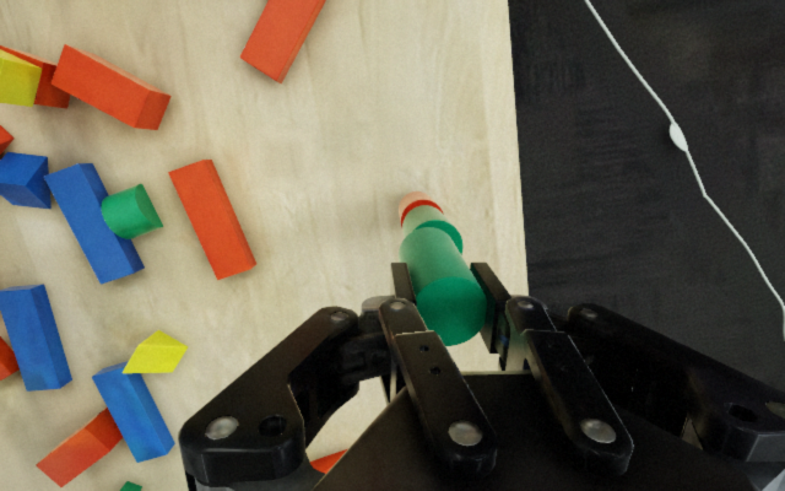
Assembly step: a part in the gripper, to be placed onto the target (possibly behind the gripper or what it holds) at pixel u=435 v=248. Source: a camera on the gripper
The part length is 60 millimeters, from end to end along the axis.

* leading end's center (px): [426, 254]
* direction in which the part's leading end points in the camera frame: [-0.06, -0.35, 0.93]
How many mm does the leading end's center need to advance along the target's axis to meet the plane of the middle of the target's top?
Hard to tell when looking along the axis: about 0 to 20 mm. A look from the side would help.
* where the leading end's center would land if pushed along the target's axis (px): [426, 252]
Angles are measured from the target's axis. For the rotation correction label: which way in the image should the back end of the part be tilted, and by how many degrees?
Left, 3°
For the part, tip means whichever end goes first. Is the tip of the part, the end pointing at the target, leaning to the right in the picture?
No
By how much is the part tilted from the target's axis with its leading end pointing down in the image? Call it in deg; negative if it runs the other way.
-7
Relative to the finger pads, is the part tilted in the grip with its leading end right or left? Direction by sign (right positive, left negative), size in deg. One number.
0
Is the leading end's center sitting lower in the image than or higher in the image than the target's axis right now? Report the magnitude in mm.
lower, 2 mm
